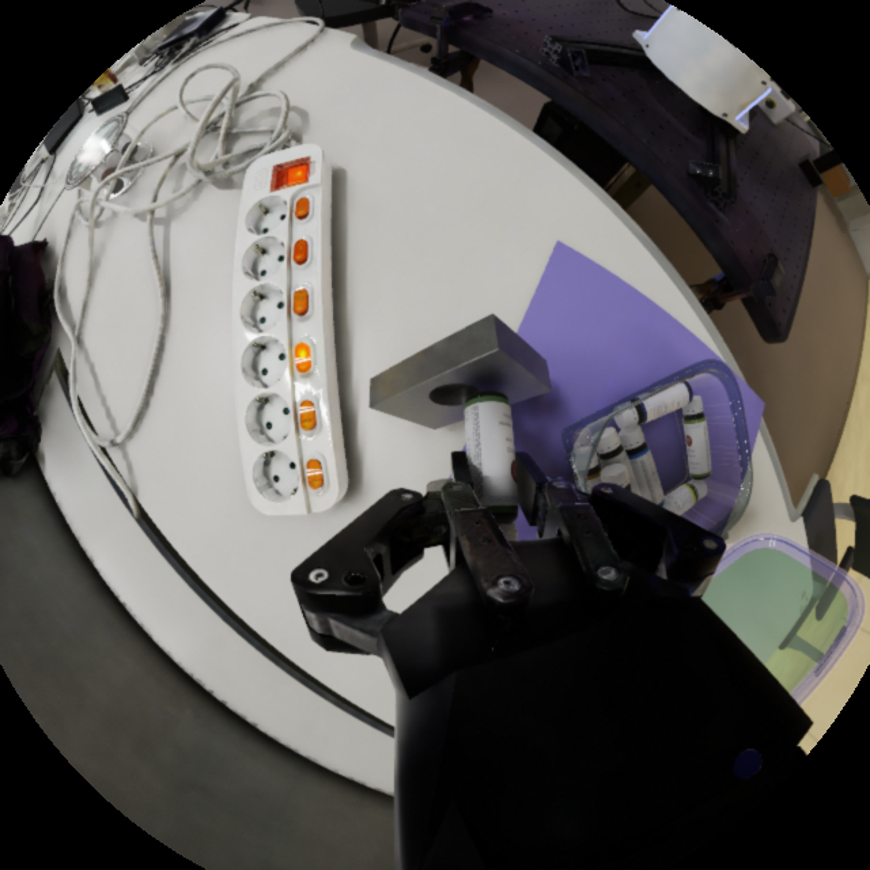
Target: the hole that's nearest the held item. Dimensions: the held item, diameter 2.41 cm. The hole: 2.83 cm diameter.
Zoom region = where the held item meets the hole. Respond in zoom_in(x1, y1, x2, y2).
zoom_in(390, 280, 640, 530)
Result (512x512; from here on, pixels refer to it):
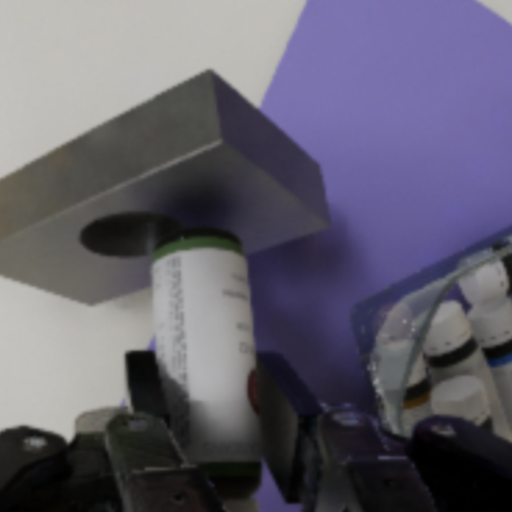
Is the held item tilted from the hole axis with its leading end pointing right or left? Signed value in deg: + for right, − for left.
1
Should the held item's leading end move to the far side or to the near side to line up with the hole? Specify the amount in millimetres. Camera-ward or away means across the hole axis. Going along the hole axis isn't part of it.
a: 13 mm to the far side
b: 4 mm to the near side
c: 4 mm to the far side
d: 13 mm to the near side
c
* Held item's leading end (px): (197, 242)
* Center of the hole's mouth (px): (132, 236)
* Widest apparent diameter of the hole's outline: 106 px
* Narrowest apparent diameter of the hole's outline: 45 px
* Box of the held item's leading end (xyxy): [153, 223, 241, 259]
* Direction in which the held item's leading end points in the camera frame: [-0.02, -0.95, 0.31]
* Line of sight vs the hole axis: 65°
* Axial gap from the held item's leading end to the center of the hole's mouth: 5 mm
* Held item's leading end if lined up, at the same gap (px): (133, 254)
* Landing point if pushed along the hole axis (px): (195, 224)
